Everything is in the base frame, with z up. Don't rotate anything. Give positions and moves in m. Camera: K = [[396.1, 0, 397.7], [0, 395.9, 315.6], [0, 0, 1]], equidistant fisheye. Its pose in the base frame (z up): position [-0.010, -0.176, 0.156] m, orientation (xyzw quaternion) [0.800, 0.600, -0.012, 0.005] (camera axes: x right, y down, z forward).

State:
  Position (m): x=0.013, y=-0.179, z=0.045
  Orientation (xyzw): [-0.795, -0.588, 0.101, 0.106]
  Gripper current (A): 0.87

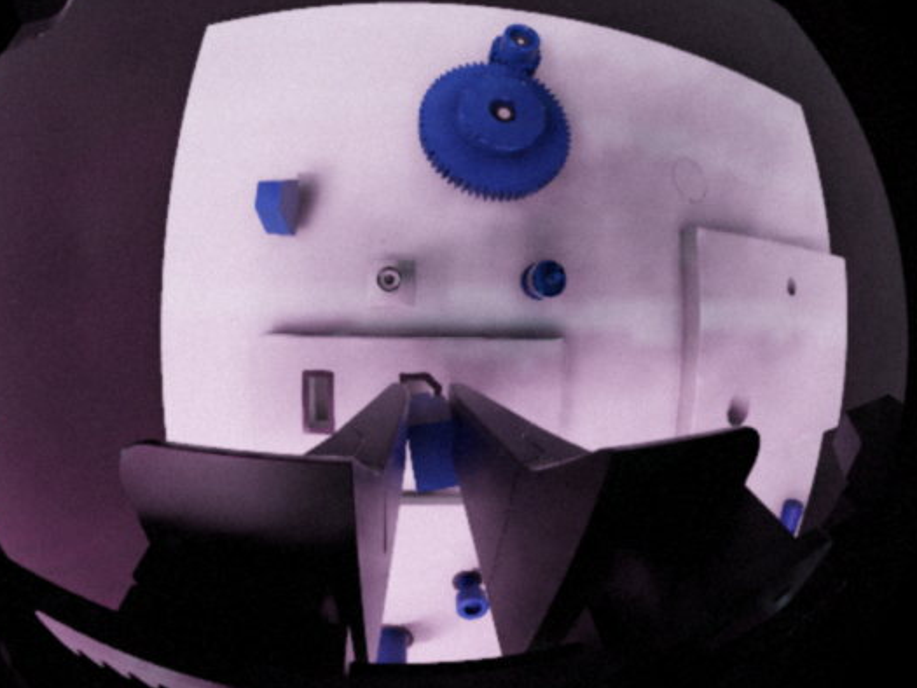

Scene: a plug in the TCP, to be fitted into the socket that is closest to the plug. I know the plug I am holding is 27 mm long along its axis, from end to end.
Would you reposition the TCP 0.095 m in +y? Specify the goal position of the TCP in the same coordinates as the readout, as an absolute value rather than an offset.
x=0.013, y=-0.084, z=0.045
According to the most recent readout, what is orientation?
[-0.795, -0.588, 0.101, 0.106]
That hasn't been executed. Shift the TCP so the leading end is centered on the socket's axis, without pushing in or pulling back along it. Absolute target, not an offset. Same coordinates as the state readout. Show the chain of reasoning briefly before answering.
Now at x=0.013, y=-0.179, z=0.045
Move by x=-0.001, y=-0.001, z=0.000
x: 0.013 - 0.001 = 0.012
y: -0.179 - 0.001 = -0.180
z: 0.045 + 0.000 = 0.045
So: x=0.012, y=-0.180, z=0.045
